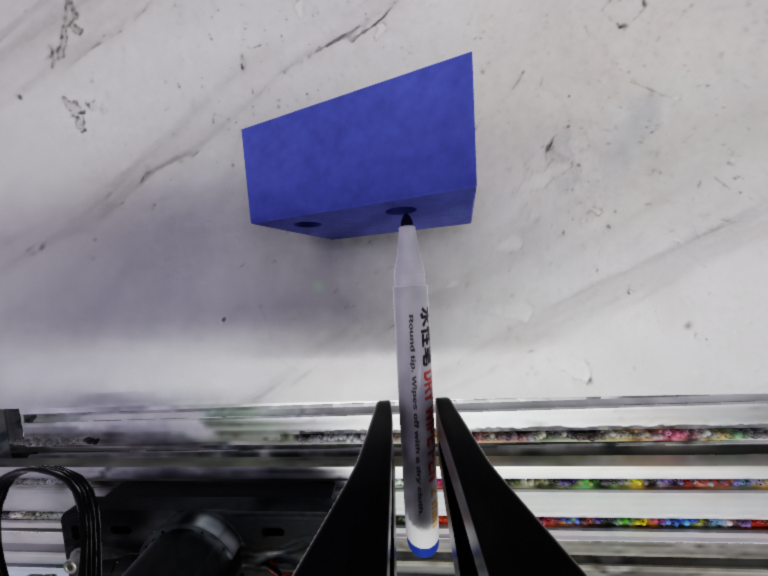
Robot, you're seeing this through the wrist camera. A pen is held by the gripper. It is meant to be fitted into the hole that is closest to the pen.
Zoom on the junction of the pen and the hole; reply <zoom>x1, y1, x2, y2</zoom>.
<zoom>300, 170, 450, 320</zoom>
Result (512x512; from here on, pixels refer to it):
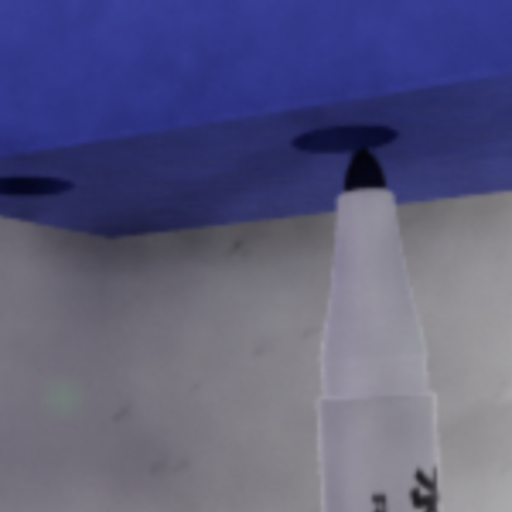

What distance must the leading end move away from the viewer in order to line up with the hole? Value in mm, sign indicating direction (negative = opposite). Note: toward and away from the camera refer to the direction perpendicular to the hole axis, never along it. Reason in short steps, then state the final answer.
Leading end at [362, 147], hole at [344, 139]
Gap along the axis ≈ 3.2 mm
Pushed straight in, it lands at [361, 117]
Its miss has a component of 20.5 px toward the viewer
Scale that way ≈ 2.27 px/mm
Offset = 20.5 / 2.27 = 9.0 mm
Final answer: 9.0

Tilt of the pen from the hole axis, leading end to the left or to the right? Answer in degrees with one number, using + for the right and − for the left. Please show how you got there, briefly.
Leading end at [362, 147]
30 mm back along its center line: [376, 422]
If it were straight, that would be at [378, 421]
The difference has a component of 1.5 px to the left
At about 9.08 px/mm, that's 1.5 / 9.08 = 0.2 mm
Its back end leans asin(0.2 / 30) = 0° that way
Final answer: 0

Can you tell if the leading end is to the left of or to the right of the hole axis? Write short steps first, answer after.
Leading end at [362, 147], hole at [344, 139]
Gap along the axis ≈ 3.2 mm
Pushed straight in, it lands at [361, 117]
Its miss has a component of 17.8 px to the right
Scale that way ≈ 8.82 px/mm
Offset = 17.8 / 8.82 = 2.0 mm
Final answer: right

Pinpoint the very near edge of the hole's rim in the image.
[343, 125]

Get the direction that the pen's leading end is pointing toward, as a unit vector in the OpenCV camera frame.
[-0.06, -1.00, -0.04]
